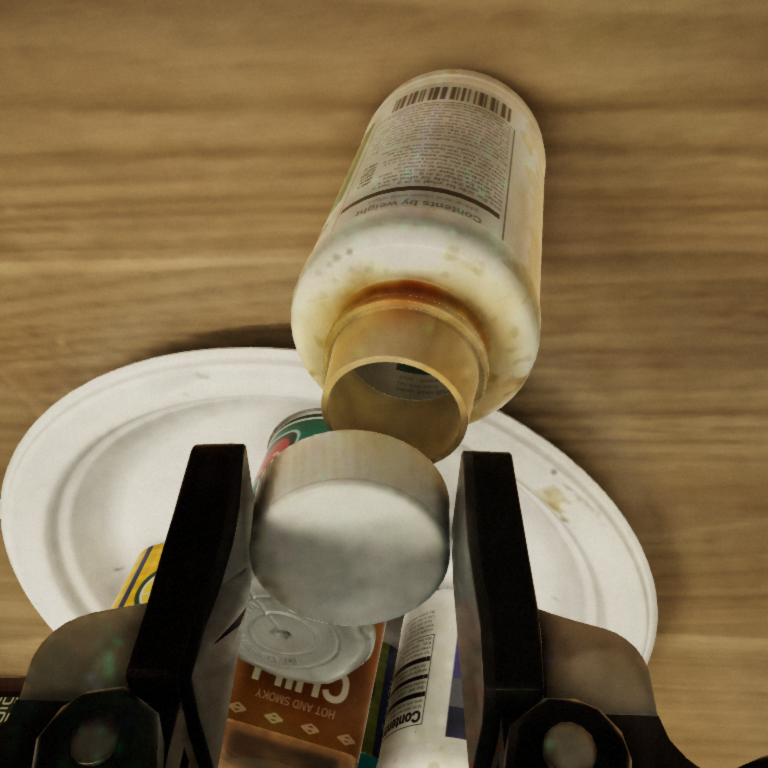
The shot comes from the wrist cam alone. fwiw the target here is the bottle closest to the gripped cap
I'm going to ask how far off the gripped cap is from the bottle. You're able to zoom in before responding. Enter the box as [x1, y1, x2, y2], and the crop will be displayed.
[90, 240, 490, 640]
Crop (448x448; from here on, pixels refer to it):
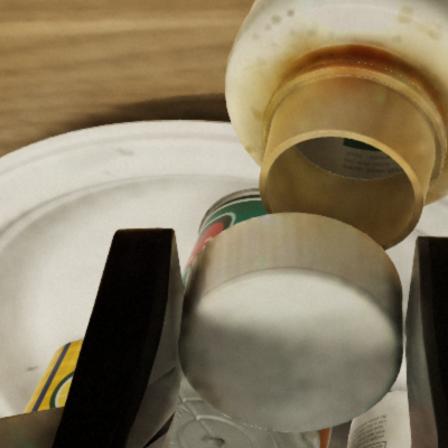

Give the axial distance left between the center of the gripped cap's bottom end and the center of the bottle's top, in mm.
12.2 mm

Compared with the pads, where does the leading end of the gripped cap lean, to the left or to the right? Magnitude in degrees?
left, 1 degree

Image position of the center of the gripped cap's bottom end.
[293, 296]

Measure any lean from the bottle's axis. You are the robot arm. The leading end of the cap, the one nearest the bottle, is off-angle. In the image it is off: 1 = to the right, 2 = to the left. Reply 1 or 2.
2

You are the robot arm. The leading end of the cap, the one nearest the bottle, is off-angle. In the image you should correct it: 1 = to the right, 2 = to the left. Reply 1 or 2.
1

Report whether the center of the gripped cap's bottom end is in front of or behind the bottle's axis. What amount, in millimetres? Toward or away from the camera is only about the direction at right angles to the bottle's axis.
behind, 7.7 mm

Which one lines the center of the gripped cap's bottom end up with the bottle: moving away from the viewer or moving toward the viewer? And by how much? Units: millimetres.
toward, 7.7 mm

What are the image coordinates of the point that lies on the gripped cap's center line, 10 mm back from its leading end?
[291, 351]

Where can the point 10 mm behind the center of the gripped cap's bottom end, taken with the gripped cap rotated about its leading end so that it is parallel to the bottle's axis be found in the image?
[277, 356]

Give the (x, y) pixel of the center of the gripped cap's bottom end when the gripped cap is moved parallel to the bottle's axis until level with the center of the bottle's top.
[310, 232]

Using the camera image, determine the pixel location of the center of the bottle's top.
[339, 197]

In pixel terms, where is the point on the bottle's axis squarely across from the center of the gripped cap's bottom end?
[324, 261]

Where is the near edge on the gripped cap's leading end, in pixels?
[313, 209]

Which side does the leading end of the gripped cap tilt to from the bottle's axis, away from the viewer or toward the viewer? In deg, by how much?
away, 8 degrees

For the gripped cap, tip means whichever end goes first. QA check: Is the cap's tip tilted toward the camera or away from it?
The tip is tilted 8° away from the camera.
